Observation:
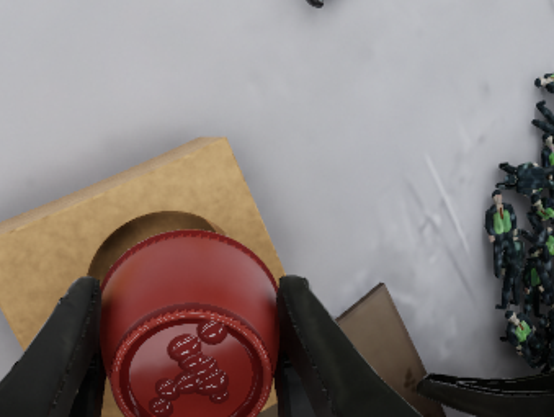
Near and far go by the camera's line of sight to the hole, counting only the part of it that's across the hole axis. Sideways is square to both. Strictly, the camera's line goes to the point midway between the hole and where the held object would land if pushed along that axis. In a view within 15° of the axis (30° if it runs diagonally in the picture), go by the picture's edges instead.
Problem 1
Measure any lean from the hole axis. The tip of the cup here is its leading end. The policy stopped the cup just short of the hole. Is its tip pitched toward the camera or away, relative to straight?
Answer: Its tip is pitched away from the camera.
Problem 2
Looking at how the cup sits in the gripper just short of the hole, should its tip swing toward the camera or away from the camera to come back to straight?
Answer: Its tip should swing 7° toward the camera.
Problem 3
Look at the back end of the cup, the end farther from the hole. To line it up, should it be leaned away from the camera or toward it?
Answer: Away
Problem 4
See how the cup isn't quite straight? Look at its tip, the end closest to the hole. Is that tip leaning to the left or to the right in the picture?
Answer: Right
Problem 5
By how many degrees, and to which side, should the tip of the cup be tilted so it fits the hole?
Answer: 11° to the left
